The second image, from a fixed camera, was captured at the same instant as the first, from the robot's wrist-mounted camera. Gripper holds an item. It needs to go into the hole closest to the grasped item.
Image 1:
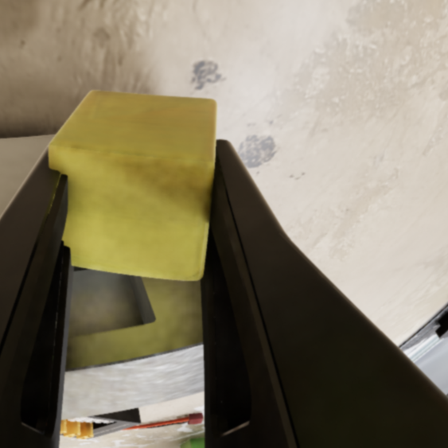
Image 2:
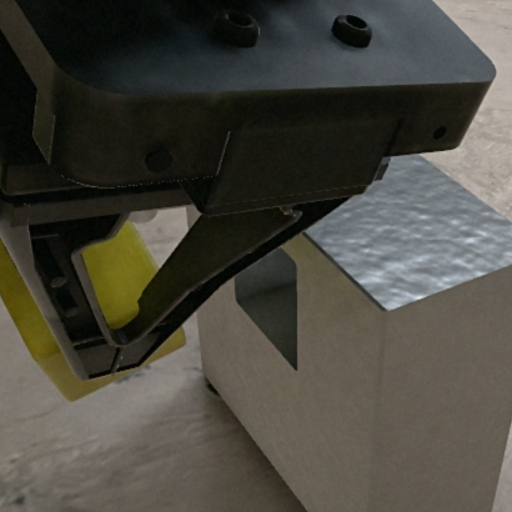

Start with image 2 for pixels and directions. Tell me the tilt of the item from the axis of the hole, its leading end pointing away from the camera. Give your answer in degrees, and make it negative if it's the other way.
-10
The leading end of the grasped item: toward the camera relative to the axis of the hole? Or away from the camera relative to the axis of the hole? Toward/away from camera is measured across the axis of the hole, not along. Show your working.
Image 2: leading end at (152, 269), hole at (263, 283)
Image 1: leading end at (139, 233), hole at (78, 282)
Let g be the gap along the axis, d the offset away from image 2's camera, and s the offset downward in image 2
s ≈ -10.7 mm
In image 2 it looks 22.6 mm out along the axis: 0.93 g + 0.36 d + 0.01 s = 22.6
In image 1 it looks 14.6 mm across the axis (right is positive): 0.72 d - 0.69 s = 14.6
Solving: g = 20.5 mm, d = 10.0 mm
=> away
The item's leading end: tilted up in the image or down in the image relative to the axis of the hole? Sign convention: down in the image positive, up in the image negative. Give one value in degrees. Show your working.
Leading end at (152, 269)
20 mm back along its center line: (67, 308)
If it were straight, that would be at (62, 295)
The difference has a component of 13.3 px down in the image
At about 4.62 px/mm, that's 13.3 / 4.62 = 2.9 mm
Its tail end leans asin(2.9 / 20) = 8° that way, so its leading end points up in the image
=> -8
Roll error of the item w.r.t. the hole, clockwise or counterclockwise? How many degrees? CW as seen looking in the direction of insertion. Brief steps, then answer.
Across its leading end, its midline runs from (122, 218) to (182, 321)
Matched to the hole, that would run from (129, 236) to (176, 305)
So it's rolled about 25° clockwise
=> clockwise, 25°
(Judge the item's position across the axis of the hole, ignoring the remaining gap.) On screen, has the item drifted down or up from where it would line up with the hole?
Up
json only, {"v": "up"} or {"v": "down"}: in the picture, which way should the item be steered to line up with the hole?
{"v": "down"}
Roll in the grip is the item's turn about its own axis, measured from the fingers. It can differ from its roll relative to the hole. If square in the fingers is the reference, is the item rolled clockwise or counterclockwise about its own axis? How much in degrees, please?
clockwise, 10°
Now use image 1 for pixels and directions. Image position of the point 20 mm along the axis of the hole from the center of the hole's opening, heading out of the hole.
(73, 237)
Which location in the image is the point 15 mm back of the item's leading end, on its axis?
(140, 180)
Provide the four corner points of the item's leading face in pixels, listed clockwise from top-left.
(91, 191), (209, 203), (202, 284), (54, 264)
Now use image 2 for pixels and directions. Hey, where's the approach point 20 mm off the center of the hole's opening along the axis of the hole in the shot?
(181, 310)
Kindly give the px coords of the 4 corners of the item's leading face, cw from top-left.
(110, 184), (175, 294), (189, 345), (133, 248)
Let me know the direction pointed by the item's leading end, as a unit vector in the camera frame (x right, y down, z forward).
[0.82, -0.45, 0.35]
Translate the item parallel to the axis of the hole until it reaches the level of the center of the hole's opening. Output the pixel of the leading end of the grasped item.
(234, 245)
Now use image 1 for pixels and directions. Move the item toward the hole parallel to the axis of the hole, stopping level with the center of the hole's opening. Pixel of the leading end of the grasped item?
(136, 280)
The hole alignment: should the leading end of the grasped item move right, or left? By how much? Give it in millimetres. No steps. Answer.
left, 14.6 mm
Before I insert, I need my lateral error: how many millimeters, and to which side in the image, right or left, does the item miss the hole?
14.6 mm, right
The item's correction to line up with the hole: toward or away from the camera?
Toward
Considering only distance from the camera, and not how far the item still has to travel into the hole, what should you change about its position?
Move it closer to the camera
